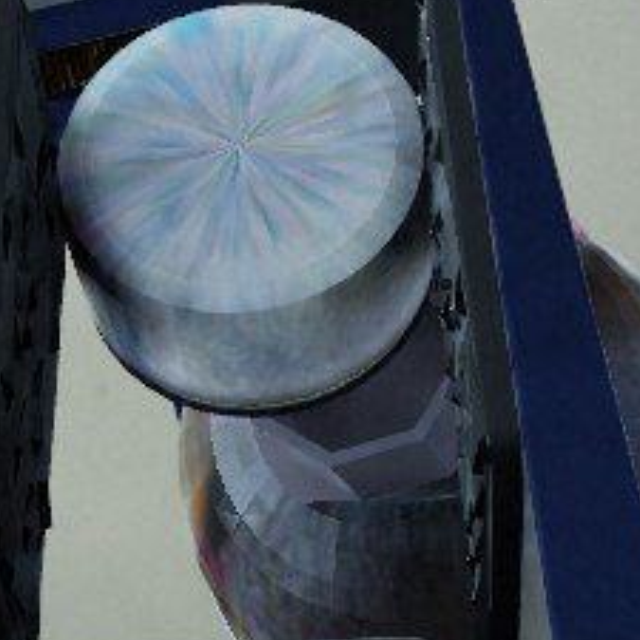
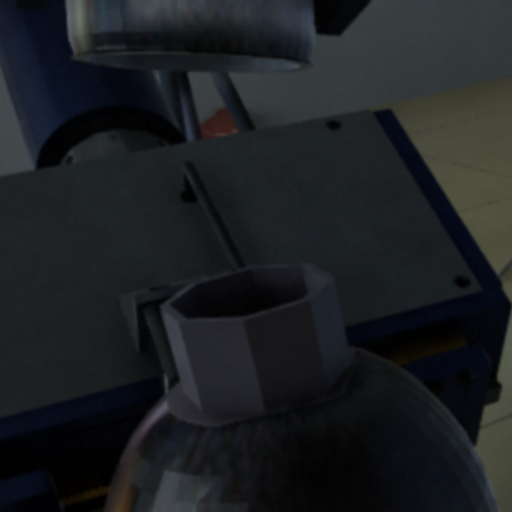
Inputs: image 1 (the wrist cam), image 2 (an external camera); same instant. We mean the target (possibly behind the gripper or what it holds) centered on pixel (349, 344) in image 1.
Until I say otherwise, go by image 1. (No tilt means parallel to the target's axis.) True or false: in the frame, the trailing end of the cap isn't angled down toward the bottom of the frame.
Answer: True

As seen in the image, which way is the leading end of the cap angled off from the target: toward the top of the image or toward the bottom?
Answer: bottom

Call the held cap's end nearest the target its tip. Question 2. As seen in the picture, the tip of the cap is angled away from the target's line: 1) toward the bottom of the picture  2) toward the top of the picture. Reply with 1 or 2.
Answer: 1

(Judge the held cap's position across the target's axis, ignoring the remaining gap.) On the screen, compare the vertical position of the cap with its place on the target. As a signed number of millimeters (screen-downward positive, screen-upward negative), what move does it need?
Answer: -2.7 mm

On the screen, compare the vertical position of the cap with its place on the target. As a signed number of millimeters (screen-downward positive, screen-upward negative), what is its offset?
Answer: +2.7 mm

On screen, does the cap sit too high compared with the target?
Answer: No

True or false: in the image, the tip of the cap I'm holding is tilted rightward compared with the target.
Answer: False

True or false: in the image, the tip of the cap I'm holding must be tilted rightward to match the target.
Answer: True

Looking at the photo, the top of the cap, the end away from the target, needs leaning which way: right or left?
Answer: left
